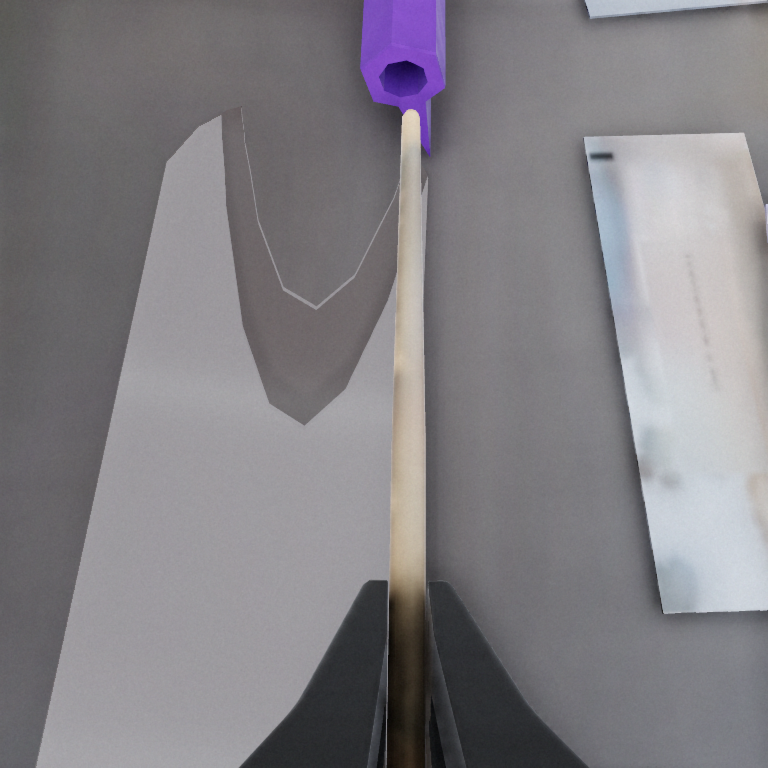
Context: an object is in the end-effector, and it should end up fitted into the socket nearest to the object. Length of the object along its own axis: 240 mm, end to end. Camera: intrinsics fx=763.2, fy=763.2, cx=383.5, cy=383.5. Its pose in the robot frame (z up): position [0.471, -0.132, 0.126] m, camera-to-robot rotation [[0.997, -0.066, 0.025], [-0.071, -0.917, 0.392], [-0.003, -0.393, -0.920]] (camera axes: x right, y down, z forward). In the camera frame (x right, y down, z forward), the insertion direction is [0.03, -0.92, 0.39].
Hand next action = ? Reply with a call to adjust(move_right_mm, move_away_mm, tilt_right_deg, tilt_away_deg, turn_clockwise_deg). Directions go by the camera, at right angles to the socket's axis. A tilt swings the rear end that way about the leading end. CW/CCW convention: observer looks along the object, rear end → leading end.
adjust(-1.5, -2.0, -1, -3, 0)
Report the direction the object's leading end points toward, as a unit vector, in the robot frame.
[0.09, 0.99, 0.05]
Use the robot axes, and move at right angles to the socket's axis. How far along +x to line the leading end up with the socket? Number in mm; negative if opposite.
-2
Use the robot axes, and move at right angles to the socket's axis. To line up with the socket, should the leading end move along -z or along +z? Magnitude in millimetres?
2 mm +z
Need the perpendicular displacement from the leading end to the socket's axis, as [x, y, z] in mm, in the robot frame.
[-1.5, 0.2, 1.9]
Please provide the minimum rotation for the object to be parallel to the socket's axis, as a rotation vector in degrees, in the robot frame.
[-3, 0, -1]
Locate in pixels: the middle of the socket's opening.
(403, 79)
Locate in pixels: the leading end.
(411, 112)
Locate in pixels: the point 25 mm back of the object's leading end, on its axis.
(410, 234)
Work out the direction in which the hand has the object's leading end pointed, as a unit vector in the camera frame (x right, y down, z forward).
[0.02, -0.94, 0.35]
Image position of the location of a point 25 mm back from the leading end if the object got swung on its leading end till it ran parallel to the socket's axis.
(408, 230)
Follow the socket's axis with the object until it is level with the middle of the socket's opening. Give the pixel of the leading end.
(411, 87)
